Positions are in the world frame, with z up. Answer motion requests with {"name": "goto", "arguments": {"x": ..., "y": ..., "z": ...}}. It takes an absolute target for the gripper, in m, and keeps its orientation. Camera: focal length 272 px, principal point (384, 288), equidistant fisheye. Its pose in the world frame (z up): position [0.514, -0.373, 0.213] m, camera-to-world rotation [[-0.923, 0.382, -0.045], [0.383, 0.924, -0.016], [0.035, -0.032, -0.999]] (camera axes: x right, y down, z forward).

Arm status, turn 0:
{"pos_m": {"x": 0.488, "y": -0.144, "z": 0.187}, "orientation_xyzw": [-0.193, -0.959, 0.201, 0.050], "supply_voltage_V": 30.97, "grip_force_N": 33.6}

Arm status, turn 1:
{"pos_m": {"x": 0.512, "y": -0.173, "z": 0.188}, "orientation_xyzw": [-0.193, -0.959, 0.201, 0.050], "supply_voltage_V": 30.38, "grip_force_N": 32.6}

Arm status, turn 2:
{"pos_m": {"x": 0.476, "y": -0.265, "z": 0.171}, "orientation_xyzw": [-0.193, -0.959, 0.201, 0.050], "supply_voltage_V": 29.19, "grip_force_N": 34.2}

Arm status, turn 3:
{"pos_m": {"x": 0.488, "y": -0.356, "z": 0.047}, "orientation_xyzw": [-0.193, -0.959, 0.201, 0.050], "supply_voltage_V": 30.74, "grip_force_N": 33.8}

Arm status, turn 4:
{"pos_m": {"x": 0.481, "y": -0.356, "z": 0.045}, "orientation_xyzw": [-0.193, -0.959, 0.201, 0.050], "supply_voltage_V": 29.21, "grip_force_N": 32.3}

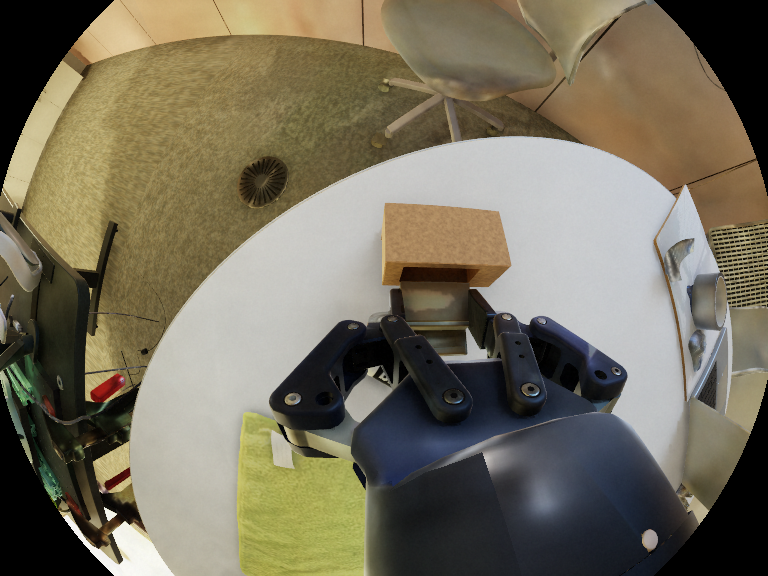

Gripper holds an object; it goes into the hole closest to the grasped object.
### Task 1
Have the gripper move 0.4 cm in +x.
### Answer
{"name": "goto", "arguments": {"x": 0.485, "y": -0.356, "z": 0.045}}
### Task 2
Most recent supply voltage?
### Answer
29.21 V
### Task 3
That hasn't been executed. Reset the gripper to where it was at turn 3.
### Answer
{"name": "goto", "arguments": {"x": 0.488, "y": -0.356, "z": 0.047}}
